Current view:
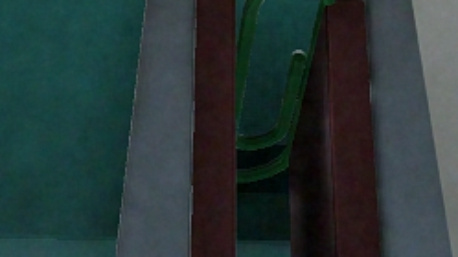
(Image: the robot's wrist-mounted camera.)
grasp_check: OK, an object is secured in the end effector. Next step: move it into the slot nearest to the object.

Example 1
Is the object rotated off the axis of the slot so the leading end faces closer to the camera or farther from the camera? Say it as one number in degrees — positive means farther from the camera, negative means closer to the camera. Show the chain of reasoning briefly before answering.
If it were straight, the object would be seen about 29° from end-on
It's seen about 30° from end-on
Its rear end leans 30 - 29 = 1° farther from the camera, so its leading end points closer to the camera
So: -1
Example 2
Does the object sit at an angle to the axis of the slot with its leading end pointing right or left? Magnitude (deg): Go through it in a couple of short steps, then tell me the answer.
Leading end at (248, 178)
20 mm back along its center line: (272, 52)
If it were straight, that would be at (270, 56)
The difference has a component of 2.0 px right
At about 12.8 px/mm, that's 2.0 / 12.8 = 0.2 mm
Its rear end leans asin(0.2 / 20) = 1° that way, so its leading end points left
So: left, 1 degree
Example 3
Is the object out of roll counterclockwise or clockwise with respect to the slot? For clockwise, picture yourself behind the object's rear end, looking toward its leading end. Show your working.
Across its leading end, its midline runs from (215, 183) to (281, 174)
Matched to the slot, that would run from (214, 177) to (282, 180)
So it's rolled about 11° counterclockwise
So: counterclockwise
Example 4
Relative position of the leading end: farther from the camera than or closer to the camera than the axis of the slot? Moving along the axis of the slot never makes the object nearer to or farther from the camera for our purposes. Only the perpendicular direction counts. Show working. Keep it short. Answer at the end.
Leading end at (248, 178), slot at (246, 167)
Gap along the axis ≈ 1.1 mm
Pushed straight in, it lands at (247, 185)
Its miss has a component of 16.9 px closer to the camera
Scale that way ≈ 9.79 px/mm
Offset = 16.9 / 9.79 = 1.7 mm
So: closer
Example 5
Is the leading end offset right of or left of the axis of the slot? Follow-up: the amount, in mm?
right, 0.4 mm
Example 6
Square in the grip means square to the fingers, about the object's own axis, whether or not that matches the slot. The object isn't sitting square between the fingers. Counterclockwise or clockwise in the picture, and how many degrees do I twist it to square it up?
Clockwise, 11°
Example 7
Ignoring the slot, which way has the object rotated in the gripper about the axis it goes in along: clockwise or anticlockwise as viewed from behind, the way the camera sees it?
anticlockwise
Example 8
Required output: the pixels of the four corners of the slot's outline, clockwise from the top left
(180, 141), (310, 145), (313, 194), (179, 190)
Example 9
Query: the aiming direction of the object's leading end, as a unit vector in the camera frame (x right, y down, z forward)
[-0.10, 0.61, 0.79]
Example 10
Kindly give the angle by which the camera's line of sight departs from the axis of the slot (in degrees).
29 degrees
